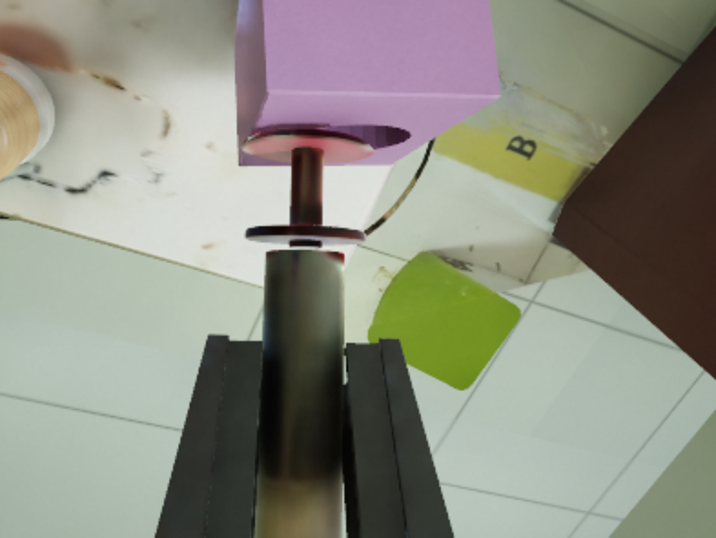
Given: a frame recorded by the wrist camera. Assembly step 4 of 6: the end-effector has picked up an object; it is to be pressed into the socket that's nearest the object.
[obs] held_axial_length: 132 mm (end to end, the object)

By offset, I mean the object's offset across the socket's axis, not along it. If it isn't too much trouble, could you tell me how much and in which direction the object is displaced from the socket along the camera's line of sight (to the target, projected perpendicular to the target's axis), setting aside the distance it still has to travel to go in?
8.2 mm toward the camera
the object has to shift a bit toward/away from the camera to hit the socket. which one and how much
away, 8.2 mm
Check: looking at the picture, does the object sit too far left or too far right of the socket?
Too far left
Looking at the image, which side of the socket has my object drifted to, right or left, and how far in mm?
Left, 10.4 mm
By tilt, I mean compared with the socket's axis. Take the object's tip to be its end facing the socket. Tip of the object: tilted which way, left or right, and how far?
5° to the right
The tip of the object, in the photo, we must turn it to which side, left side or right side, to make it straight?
left
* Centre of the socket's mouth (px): x=347, y=139
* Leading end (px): x=308, y=142
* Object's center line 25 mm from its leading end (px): x=305, y=239
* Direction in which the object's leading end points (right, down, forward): [0.02, -0.98, 0.20]
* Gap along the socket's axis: 2.0 mm
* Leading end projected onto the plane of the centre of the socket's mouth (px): x=307, y=134
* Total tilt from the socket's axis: 5°
